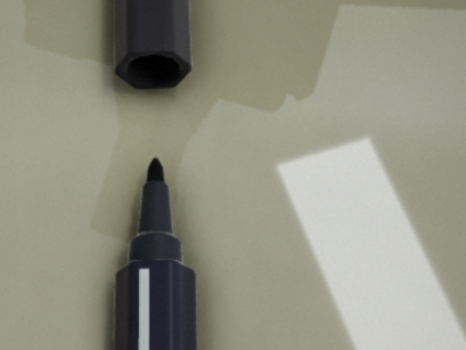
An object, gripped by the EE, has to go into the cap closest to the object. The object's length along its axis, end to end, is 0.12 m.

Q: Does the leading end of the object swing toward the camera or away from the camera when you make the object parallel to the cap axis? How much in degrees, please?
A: toward, 0.2°
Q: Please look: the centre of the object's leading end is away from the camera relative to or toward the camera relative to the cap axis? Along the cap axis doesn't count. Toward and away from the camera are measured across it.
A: away
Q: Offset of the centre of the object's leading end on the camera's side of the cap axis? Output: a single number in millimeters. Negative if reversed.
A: -2
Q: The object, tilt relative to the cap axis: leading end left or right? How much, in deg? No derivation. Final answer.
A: right, 1.0°
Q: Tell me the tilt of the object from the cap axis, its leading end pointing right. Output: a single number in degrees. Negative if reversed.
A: +1.0
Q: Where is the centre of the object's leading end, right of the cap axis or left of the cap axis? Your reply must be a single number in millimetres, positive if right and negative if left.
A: 0
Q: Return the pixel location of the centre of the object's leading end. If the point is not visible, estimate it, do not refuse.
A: (155, 157)
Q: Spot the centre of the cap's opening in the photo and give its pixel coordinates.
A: (153, 71)
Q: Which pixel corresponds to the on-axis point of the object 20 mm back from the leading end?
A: (155, 288)
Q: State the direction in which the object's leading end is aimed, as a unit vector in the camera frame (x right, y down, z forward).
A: [0.00, -0.92, 0.38]
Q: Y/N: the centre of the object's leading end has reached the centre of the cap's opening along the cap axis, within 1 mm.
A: no
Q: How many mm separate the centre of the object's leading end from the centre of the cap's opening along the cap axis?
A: 13 mm
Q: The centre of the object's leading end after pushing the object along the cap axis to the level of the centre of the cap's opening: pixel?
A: (153, 79)
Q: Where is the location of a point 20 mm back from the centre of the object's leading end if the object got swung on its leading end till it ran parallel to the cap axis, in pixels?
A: (158, 288)
